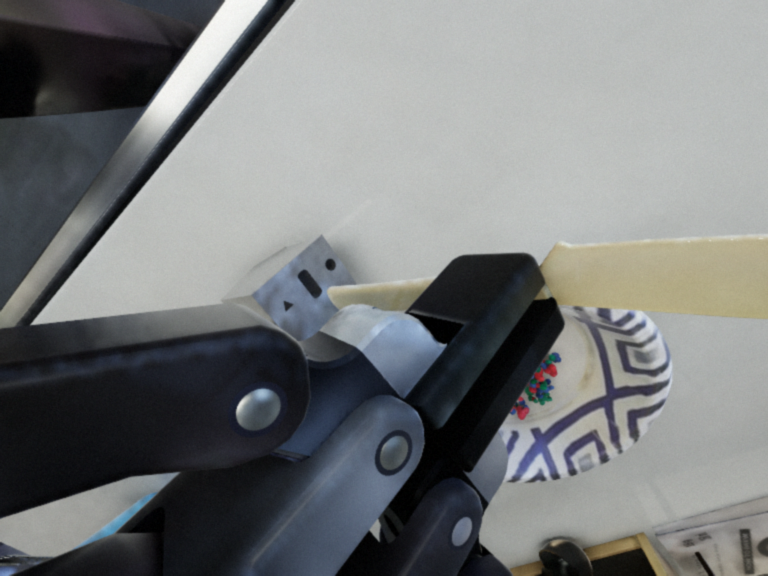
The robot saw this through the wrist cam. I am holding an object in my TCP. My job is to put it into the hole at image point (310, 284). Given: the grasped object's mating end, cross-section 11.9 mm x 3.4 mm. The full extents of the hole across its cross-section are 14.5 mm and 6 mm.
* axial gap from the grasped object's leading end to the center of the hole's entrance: 26 mm
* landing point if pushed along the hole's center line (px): [302, 303]
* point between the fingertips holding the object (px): [511, 287]
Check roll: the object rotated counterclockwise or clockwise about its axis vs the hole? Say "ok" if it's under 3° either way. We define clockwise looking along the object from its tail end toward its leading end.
ok
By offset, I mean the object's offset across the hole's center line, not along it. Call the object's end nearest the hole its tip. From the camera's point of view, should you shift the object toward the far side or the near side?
The far side
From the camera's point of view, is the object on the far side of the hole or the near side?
The near side
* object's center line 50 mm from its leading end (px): [430, 296]
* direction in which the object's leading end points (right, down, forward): [-0.66, 0.05, 0.75]
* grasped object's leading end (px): [333, 300]
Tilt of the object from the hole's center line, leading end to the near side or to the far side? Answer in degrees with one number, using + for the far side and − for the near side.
1
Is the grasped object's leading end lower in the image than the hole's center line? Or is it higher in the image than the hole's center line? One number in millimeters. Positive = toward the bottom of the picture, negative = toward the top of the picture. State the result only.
8
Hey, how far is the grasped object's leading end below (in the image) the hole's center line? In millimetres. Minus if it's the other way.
8
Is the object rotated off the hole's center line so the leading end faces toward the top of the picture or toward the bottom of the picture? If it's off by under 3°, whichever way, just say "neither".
neither
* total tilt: 2°
